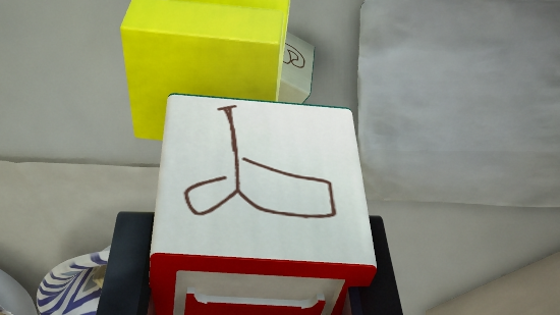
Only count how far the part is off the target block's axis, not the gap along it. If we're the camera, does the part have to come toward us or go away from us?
away from us
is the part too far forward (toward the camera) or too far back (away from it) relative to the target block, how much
too far forward, 3 mm
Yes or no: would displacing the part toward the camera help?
No
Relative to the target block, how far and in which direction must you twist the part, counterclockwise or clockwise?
Twist it 5° counterclockwise.
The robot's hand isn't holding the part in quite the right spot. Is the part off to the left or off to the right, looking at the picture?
It's off to the right.
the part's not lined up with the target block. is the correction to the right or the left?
to the left
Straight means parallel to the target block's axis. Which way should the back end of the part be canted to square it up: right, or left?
It should be canted left.
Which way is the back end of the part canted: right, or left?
It's canted right.
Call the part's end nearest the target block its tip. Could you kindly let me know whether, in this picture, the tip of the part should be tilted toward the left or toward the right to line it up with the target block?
The tip should be tilted toward the right.
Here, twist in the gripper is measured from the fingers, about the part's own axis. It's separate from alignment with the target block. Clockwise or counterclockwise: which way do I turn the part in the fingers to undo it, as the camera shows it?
counterclockwise
